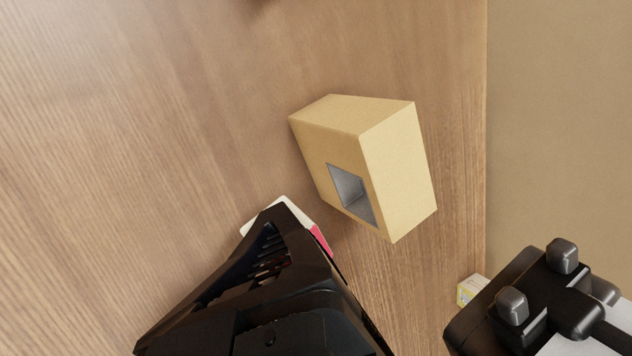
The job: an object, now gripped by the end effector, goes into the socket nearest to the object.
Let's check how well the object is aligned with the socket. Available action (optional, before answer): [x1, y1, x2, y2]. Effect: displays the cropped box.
[270, 120, 430, 280]
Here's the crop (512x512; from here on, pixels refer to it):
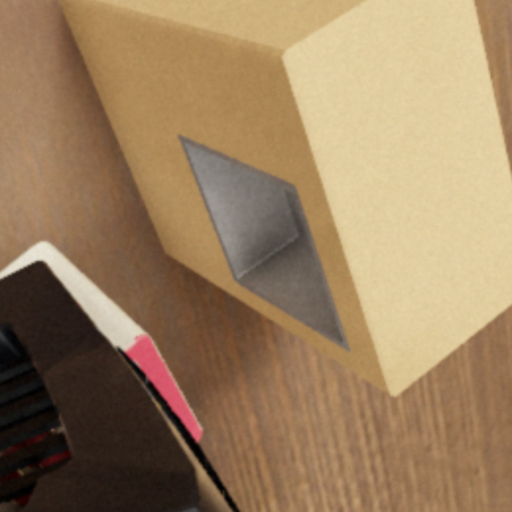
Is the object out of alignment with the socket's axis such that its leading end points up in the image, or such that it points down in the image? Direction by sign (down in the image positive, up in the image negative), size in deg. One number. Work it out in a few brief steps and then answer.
Leading end at (125, 335)
10 mm back along its center line: (78, 374)
If it were straight, that would be at (75, 369)
The difference has a component of 5.9 px down in the image
At about 6.19 px/mm, that's 5.9 / 6.19 = 1.0 mm
Its tail end leans asin(1.0 / 10) = 6° that way, so its leading end points up in the image
=> -6
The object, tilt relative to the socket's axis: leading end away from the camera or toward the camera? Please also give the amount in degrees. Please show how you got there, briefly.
Leading end at (125, 335)
10 mm back along its center line: (78, 374)
If it were straight, that would be at (75, 369)
The difference has a component of 0.8 px away from the camera
At about 1.0 px/mm, that's 0.8 / 1.0 = 0.8 mm
Its tail end leans asin(0.8 / 10) = 5° that way, so its leading end points toward the camera
=> Toward, 5°
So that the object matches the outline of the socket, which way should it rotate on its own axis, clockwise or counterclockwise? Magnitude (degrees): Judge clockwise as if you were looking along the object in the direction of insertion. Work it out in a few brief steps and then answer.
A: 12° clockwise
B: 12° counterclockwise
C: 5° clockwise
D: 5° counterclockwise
Across its leading end, its midline runs from (78, 289) to (179, 386)
Matched to the socket, that would run from (85, 301) to (171, 373)
So it's rolled about 12° clockwise
=> B
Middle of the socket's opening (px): (261, 239)
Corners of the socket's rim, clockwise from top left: (183, 142), (292, 190), (343, 343), (236, 278)
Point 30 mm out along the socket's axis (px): (122, 335)
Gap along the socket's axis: 29.5 mm
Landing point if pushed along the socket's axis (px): (262, 240)
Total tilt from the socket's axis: 7°
